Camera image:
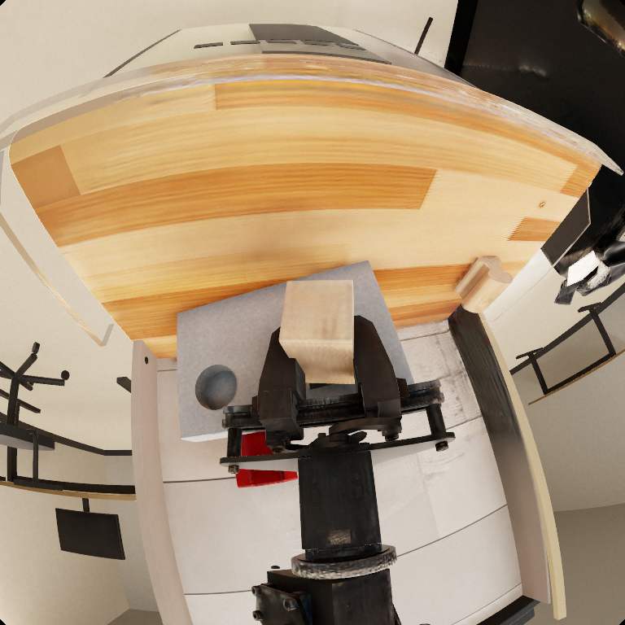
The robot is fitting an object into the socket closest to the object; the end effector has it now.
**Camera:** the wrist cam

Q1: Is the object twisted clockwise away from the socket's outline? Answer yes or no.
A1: Yes
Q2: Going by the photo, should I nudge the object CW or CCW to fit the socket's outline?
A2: Nudge it 16° CCW.
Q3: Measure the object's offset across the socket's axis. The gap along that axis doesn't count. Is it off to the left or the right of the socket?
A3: right
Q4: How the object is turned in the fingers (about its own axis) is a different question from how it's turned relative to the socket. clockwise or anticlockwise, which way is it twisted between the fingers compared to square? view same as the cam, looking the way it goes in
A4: clockwise
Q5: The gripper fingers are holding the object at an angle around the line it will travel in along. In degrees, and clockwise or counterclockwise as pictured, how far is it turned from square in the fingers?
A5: 9 degrees, clockwise
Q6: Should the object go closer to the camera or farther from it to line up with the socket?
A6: Farther
